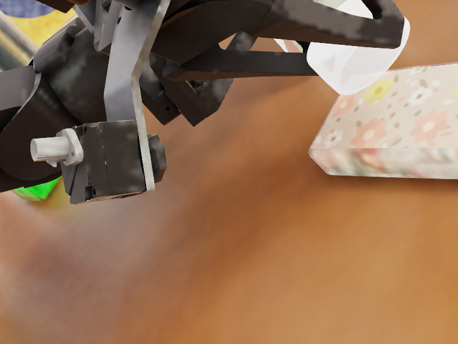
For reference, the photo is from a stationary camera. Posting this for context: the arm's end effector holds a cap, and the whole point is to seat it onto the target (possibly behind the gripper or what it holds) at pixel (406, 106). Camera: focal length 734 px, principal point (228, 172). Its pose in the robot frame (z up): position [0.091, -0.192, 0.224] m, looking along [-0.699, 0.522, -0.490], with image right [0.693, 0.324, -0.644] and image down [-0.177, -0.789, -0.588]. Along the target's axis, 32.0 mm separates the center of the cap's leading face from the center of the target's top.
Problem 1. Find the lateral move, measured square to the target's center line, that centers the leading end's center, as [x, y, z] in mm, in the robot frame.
[-0.8, -2.3, 0.0]
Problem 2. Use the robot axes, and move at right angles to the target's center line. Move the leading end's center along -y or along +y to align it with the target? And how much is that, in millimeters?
-y, 2 mm
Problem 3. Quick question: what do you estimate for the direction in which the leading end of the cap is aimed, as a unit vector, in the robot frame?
[0.16, -0.02, -0.99]
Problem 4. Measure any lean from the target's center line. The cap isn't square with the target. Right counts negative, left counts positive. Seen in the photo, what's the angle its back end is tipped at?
6.6°
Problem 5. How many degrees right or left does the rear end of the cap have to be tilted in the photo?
6.6° right.
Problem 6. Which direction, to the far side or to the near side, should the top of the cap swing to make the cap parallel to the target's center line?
near side
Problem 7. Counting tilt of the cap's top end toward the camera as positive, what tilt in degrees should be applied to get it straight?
6.5°
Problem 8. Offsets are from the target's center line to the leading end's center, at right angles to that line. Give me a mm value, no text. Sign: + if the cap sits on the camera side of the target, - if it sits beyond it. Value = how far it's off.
-1
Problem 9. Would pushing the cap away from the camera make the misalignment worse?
Yes
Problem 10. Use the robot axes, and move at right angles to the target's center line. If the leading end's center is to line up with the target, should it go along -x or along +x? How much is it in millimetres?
-x, 1 mm
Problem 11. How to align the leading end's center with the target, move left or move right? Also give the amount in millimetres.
left, 2 mm
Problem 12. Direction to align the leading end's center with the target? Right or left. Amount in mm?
left, 2 mm
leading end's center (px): (371, 56)
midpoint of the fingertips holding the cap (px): (364, 48)
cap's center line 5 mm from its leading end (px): (364, 49)
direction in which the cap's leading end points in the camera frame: [0.74, 0.57, 0.36]
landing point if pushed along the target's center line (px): (409, 101)
